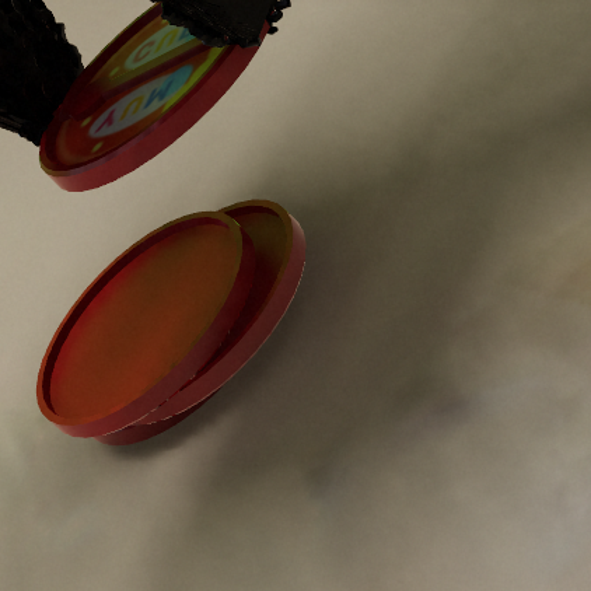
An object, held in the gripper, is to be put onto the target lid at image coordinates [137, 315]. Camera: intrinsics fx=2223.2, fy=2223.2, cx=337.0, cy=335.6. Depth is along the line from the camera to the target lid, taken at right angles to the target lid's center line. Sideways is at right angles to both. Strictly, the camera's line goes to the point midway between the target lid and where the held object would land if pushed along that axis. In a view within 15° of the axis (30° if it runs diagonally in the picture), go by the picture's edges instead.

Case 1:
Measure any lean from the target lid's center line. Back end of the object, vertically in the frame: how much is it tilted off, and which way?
2°, up
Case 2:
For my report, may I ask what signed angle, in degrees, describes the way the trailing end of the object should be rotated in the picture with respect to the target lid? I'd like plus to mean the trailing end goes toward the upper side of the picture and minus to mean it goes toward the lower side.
-2°
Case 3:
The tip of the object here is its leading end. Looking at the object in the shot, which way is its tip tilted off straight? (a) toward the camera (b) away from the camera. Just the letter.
a
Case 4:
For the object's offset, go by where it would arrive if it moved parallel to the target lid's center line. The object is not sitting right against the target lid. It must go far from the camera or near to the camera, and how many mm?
Far from the camera, by 10.8 mm.
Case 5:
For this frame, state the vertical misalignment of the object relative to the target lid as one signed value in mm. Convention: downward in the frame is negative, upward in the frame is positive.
+32.5 mm
